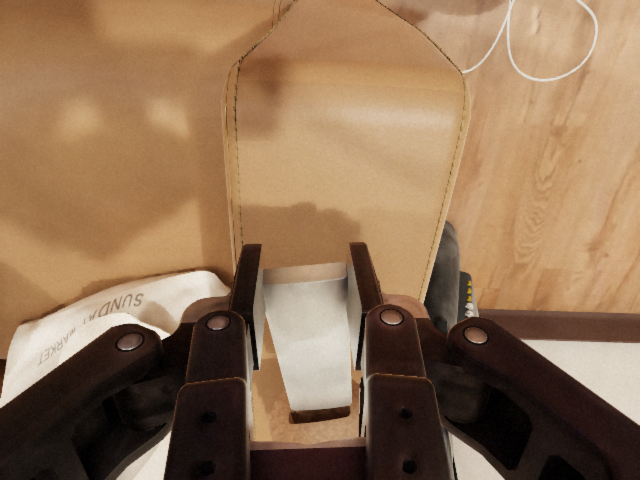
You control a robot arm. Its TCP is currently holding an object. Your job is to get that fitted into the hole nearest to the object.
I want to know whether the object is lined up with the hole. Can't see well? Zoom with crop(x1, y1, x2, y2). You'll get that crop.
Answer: crop(190, 160, 470, 440)
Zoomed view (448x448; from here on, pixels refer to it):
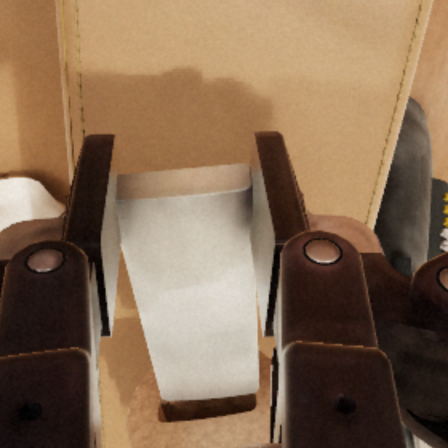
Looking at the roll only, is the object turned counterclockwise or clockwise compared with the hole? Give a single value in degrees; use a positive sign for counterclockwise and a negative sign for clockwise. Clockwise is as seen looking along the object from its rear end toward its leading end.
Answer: 1
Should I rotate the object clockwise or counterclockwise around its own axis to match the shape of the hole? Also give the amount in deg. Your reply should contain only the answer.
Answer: 1° clockwise
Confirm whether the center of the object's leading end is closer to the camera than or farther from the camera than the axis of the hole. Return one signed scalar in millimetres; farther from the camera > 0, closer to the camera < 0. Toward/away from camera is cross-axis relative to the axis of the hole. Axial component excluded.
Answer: 2.0
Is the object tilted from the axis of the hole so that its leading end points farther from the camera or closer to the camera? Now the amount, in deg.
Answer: 13° farther
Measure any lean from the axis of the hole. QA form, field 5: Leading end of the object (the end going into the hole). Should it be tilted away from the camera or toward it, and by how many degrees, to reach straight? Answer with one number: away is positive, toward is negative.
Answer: -13°
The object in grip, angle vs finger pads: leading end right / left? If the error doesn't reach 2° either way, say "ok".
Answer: right
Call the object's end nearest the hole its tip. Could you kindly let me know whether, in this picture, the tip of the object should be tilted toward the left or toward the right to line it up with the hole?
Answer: The tip should be tilted toward the right.
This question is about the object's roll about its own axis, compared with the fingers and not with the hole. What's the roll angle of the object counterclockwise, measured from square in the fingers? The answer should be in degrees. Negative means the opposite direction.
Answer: 1
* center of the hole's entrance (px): [206, 405]
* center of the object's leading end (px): [209, 387]
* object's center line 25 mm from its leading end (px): [203, 344]
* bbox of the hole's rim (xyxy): [157, 387, 256, 422]
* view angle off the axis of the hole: 36°
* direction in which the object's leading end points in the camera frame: [0.07, 0.72, 0.69]
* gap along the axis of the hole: 4.8 mm
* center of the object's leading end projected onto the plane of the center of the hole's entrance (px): [212, 397]
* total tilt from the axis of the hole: 13°
